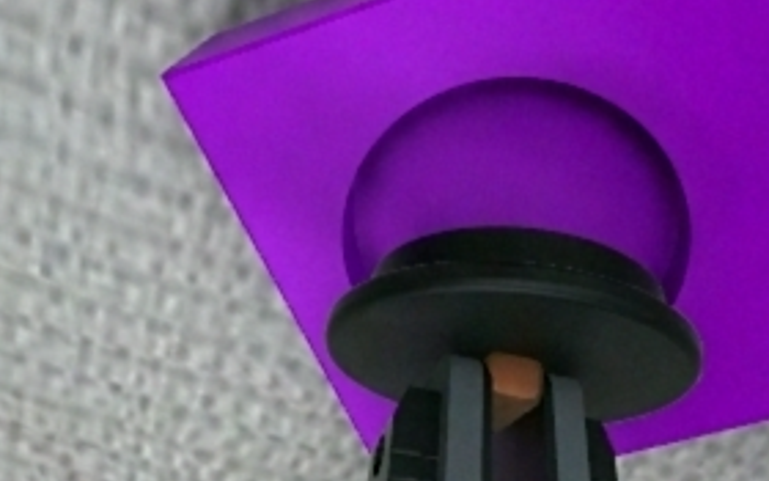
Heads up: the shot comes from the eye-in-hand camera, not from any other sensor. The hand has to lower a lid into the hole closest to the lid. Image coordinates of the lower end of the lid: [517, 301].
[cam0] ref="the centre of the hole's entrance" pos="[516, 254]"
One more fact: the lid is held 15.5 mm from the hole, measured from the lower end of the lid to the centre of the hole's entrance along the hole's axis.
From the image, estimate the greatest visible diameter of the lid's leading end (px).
294 px
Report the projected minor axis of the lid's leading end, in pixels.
131 px
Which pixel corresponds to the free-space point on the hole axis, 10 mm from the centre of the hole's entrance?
[516, 281]
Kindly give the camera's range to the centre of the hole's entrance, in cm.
14.8 cm
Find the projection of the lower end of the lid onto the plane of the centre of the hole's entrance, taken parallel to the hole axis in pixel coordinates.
[517, 258]
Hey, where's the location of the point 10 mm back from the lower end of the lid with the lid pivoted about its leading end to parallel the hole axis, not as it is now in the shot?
[517, 334]
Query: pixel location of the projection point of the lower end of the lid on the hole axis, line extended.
[516, 297]
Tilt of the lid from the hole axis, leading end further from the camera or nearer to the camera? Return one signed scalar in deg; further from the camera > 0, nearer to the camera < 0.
-34.1
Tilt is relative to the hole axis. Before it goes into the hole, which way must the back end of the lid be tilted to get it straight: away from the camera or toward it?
The back end must be tilted 34.1° toward the camera.
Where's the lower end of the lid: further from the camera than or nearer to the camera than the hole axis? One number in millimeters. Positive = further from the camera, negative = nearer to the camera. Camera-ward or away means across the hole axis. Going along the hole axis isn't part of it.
0.8
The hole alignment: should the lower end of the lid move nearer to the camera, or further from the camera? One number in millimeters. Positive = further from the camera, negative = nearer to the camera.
-0.8
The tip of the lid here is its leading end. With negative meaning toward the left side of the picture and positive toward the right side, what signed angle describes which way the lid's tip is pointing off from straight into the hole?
+4.2°
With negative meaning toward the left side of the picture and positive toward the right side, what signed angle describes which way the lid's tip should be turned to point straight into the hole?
-4.2°
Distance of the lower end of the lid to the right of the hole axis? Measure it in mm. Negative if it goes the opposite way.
0.2
